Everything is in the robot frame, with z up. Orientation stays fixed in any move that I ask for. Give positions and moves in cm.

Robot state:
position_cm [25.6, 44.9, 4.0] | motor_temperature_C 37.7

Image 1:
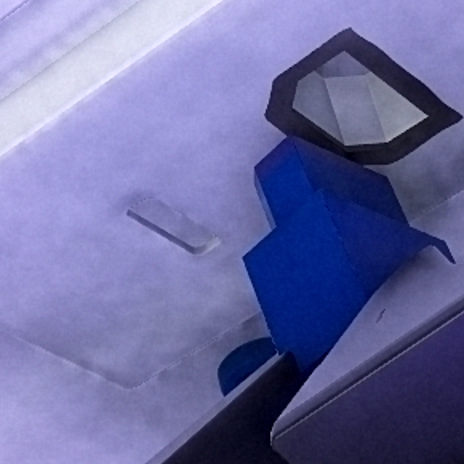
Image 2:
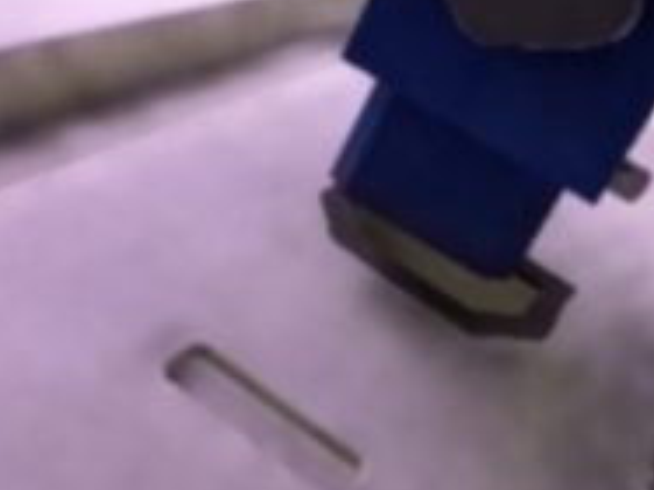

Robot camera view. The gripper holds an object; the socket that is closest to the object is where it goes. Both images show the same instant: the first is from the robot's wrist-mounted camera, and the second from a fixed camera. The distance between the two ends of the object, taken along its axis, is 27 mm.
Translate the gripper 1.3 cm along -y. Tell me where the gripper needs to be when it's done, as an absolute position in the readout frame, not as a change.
[25.6, 43.6, 4.0]

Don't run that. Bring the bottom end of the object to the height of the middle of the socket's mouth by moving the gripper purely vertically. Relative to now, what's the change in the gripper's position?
[0.0, 0.0, -0.6]
